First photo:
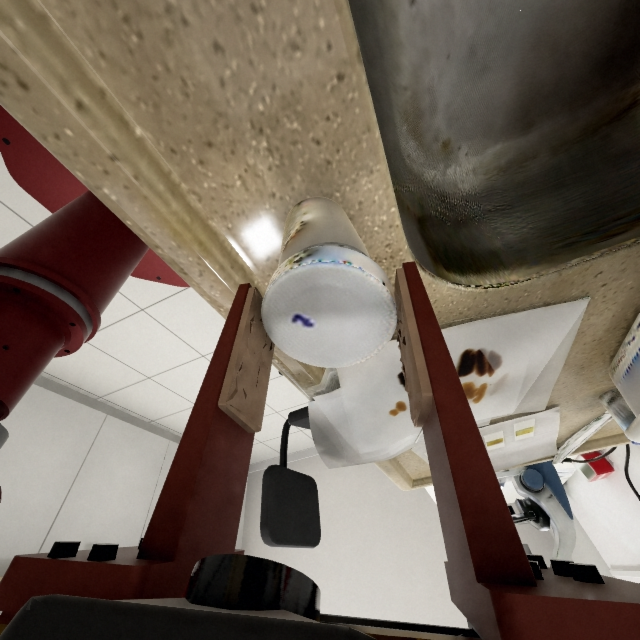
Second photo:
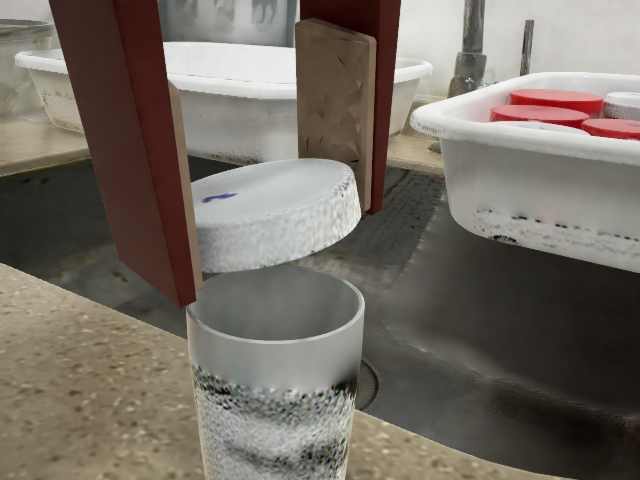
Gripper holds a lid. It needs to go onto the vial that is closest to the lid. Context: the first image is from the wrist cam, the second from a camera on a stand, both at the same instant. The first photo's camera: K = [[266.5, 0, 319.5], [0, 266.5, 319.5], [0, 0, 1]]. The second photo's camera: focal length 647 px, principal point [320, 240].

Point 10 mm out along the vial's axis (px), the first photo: [330, 305]
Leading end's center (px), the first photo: [329, 305]
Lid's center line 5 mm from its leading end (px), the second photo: [258, 208]
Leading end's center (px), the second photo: [263, 230]
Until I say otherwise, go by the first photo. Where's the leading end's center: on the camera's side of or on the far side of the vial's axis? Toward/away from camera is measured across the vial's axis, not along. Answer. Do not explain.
Camera's side
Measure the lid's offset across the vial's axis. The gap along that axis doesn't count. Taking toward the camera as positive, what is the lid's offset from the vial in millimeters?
4.2 mm
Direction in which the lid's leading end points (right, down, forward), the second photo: [0.17, 0.92, 0.35]
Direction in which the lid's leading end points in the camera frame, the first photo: [0.08, -0.62, 0.78]
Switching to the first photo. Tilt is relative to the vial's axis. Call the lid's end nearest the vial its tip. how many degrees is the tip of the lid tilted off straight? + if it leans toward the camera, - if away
-7.2°
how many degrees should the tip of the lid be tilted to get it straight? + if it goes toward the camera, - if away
+7.2°
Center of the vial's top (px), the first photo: [327, 288]
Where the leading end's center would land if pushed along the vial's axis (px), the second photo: [263, 292]
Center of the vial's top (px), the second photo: [276, 298]
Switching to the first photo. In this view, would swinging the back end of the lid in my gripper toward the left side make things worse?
Yes
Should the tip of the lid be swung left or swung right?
It should be swung left.
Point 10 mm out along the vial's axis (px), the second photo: [276, 255]
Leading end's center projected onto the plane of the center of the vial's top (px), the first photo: [325, 279]
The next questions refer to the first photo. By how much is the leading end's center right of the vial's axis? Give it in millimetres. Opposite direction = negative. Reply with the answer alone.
-0.4
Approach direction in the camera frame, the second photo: [-0.03, 0.94, 0.35]
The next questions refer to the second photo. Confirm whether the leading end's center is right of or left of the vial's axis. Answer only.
Left
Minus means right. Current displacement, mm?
2.8 mm
